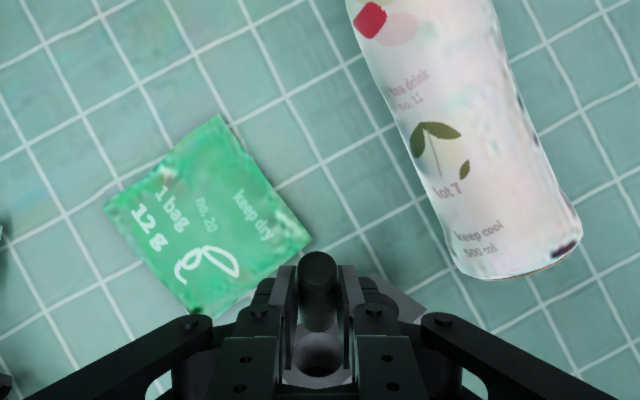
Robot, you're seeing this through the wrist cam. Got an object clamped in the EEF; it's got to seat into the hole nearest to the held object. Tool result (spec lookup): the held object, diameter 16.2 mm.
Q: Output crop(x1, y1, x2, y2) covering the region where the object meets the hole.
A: crop(190, 130, 460, 400)
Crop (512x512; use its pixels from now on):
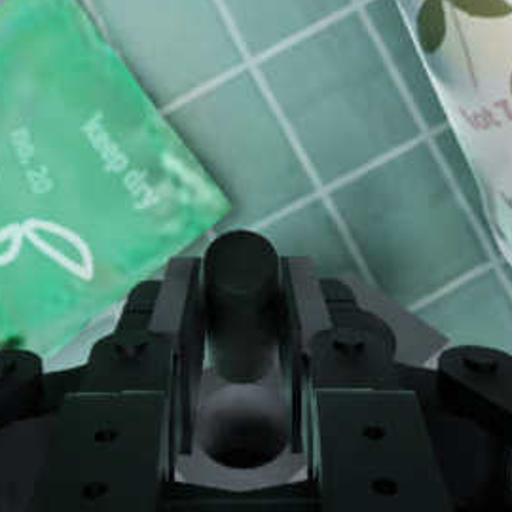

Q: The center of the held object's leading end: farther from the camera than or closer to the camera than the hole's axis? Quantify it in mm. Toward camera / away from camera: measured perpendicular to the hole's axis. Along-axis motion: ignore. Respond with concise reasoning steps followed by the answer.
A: Leading end at (242, 348), hole at (243, 424)
Gap along the axis ≈ 13.2 mm
Pushed straight in, it lands at (242, 386)
Its miss has a component of 37.5 px farther from the camera
Scale that way ≈ 3.7 px/mm
Offset = 37.5 / 3.7 = 10.1 mm
Final answer: farther, 10.1 mm

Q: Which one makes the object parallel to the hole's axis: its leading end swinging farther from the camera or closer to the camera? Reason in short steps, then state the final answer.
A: If it were straight, the object would be seen about 41° from end-on
It's seen about 22° from end-on
Its back end leans 41 - 22 = 19° closer to the camera, so its leading end points farther from the camera
Final answer: closer
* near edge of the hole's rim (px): (243, 469)
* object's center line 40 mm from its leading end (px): (240, 265)
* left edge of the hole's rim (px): (194, 424)
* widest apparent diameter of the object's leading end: 72 px
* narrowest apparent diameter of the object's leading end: 69 px
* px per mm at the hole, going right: 4.4
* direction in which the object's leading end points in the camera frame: [0.00, 0.61, 0.79]
